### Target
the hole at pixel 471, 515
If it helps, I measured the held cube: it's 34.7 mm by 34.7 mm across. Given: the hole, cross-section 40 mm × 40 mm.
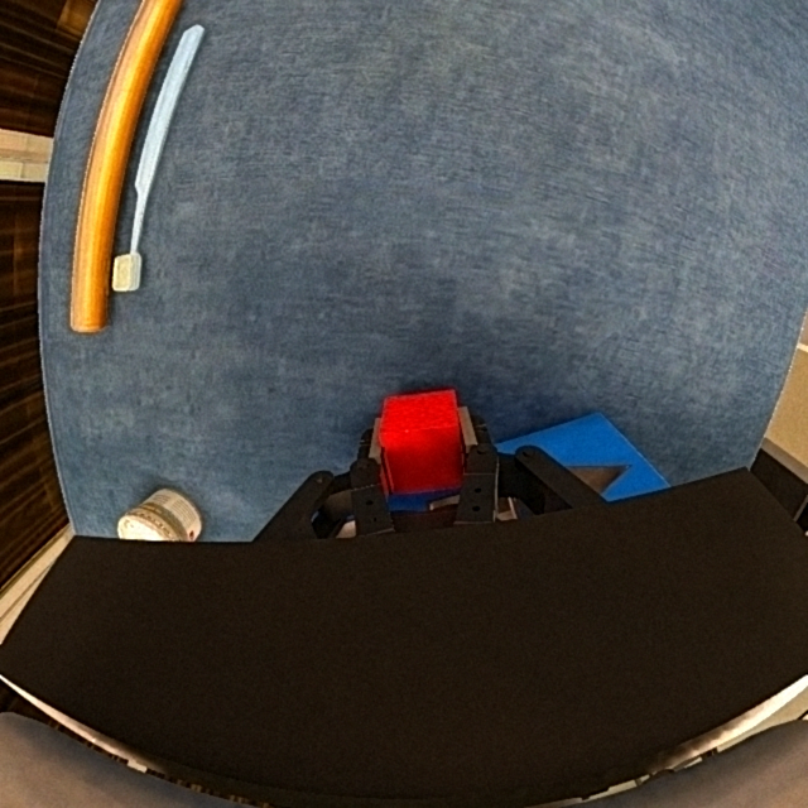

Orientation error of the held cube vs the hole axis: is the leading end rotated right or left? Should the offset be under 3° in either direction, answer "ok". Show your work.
Leading end at (428, 469)
30 mm back along its center line: (420, 419)
If it were straight, that would be at (410, 418)
The difference has a component of 9.8 px right
At about 2.1 px/mm, that's 9.8 / 2.1 = 4.7 mm
Its rear end leans asin(4.7 / 30) = 9° that way, so its leading end points left
Final answer: left
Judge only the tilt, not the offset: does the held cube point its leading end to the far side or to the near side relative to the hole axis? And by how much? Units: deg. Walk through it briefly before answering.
Leading end at (428, 469)
30 mm back along its center line: (420, 419)
If it were straight, that would be at (410, 418)
The difference has a component of 3.2 px to the near side
At about 0.77 px/mm, that's 3.2 / 0.77 = 4.2 mm
Its rear end leans asin(4.2 / 30) = 8° that way, so its leading end points to the far side
Final answer: 8° to the far side
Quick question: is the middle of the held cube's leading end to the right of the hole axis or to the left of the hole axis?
left
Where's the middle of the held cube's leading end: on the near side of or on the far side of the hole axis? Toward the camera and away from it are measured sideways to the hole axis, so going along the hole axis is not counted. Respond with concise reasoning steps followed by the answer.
Leading end at (428, 469), hole at (471, 515)
Gap along the axis ≈ 16.7 mm
Pushed straight in, it lands at (437, 495)
Its miss has a component of 30.1 px to the far side
Scale that way ≈ 1.13 px/mm
Offset = 30.1 / 1.13 = 26.6 mm
Final answer: far side
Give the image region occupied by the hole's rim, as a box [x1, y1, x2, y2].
[430, 482, 520, 554]
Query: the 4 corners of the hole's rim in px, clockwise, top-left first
(430, 502), (504, 482), (520, 530), (431, 554)
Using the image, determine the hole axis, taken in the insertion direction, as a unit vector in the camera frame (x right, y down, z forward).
[0.32, 0.89, 0.32]
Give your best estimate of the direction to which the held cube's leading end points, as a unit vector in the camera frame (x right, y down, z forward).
[0.16, 0.88, 0.45]
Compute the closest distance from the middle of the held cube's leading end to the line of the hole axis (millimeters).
29.4
